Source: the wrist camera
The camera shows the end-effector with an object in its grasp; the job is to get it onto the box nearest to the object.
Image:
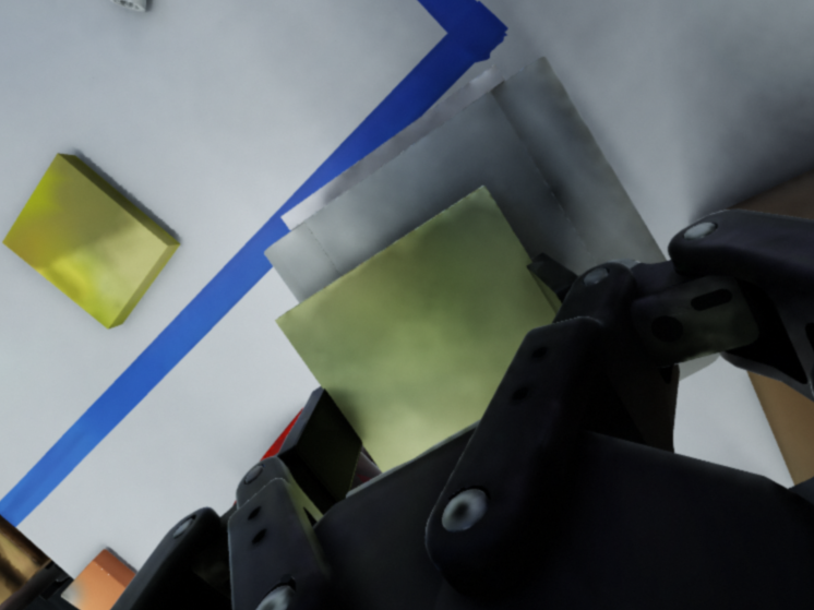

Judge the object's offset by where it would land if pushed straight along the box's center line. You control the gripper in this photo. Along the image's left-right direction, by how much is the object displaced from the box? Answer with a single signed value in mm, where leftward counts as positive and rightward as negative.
+12.1 mm
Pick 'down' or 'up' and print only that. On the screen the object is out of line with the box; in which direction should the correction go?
up
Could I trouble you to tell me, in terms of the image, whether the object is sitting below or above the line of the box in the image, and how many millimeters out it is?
Below, 15.8 mm
